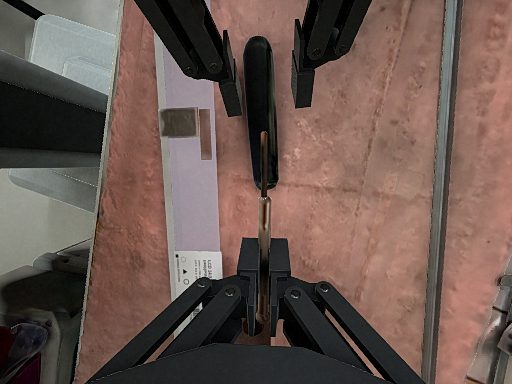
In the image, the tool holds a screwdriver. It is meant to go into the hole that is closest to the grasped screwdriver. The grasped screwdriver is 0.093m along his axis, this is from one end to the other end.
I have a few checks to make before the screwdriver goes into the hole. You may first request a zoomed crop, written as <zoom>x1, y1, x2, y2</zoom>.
<zoom>220, 260, 320, 360</zoom>
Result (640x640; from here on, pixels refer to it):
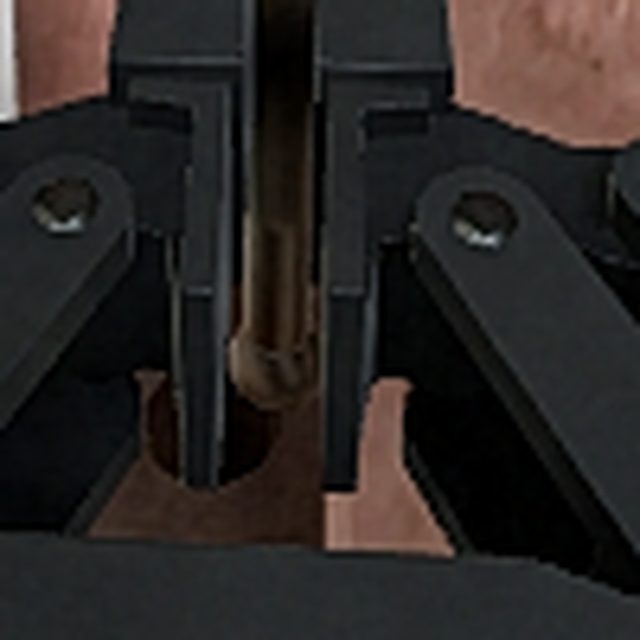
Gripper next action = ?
Swing the screwdriver's tail end 4° left and 3° farther from the camera, pivoting on its leading end. Shift the screwdriver 6 mm left. Then slide it straight in.
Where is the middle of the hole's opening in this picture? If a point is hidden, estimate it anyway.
(211, 419)
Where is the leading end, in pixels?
(279, 369)
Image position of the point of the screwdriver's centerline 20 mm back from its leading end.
(281, 187)
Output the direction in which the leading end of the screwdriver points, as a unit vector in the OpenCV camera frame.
[0.01, 0.90, 0.43]
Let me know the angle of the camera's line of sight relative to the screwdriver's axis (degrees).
36
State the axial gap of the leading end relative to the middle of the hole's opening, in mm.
6
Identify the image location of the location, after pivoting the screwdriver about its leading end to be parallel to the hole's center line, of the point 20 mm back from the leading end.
(261, 177)
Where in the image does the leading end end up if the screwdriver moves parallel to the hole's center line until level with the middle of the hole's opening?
(284, 420)
